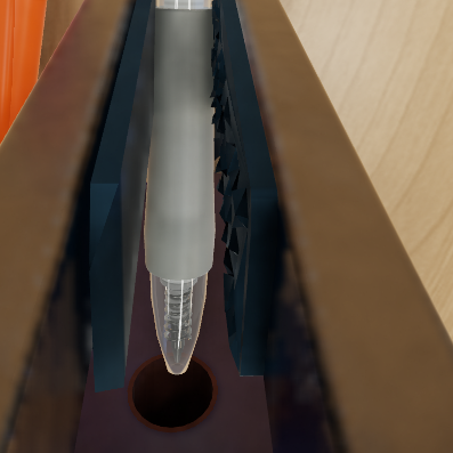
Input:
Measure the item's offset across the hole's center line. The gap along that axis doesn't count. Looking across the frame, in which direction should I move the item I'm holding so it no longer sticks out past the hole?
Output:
To the left.
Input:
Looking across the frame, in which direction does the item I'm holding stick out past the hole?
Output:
To the right.
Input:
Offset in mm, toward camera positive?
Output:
-2.1 mm
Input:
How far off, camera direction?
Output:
2.1 mm too far from the camera.
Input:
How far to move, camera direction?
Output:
2.1 mm toward the camera.
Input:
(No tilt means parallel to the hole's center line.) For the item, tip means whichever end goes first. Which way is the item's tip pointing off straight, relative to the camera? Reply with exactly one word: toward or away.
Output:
toward
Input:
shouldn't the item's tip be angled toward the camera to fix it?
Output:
no
